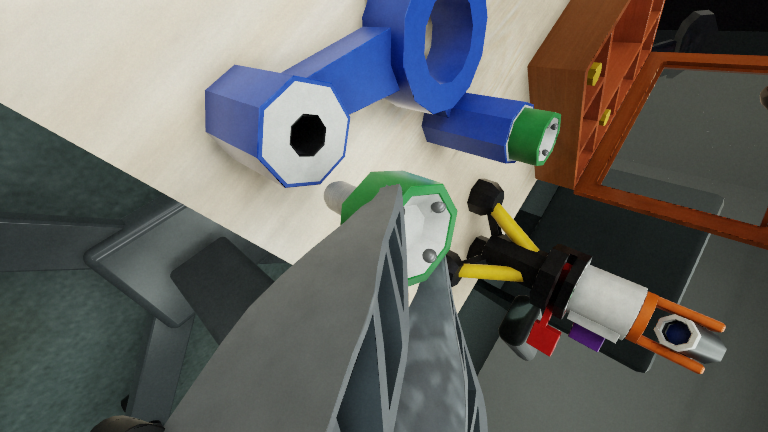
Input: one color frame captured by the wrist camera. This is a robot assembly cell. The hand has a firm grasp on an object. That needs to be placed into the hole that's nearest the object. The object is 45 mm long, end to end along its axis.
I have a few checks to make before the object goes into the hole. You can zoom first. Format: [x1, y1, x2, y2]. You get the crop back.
[190, 80, 410, 300]
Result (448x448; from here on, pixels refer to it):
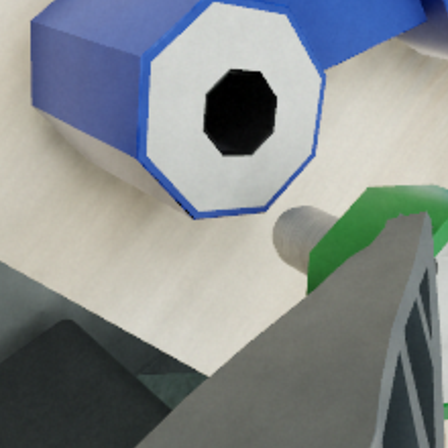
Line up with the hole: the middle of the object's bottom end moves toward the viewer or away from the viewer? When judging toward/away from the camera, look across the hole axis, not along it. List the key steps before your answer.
Leading end at (294, 232), hole at (241, 113)
Gap along the axis ≈ 5.8 mm
Pushed straight in, it lands at (275, 222)
Its miss has a component of 72.9 px away from the viewer
Scale that way ≈ 4.47 px/mm
Offset = 72.9 / 4.47 = 16.3 mm
=> toward
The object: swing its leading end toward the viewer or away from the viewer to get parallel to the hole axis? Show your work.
Leading end at (294, 232)
30 mm back along its center line: (397, 285)
If it were straight, that would be at (416, 293)
The difference has a component of 18.6 px toward the viewer
At about 3.73 px/mm, that's 18.6 / 3.73 = 5.0 mm
Its rear end leans asin(5.0 / 30) = 10° that way, so its leading end points away from the viewer
=> toward
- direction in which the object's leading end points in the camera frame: [-0.62, -0.32, 0.71]
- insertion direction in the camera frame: [-0.73, -0.36, 0.59]
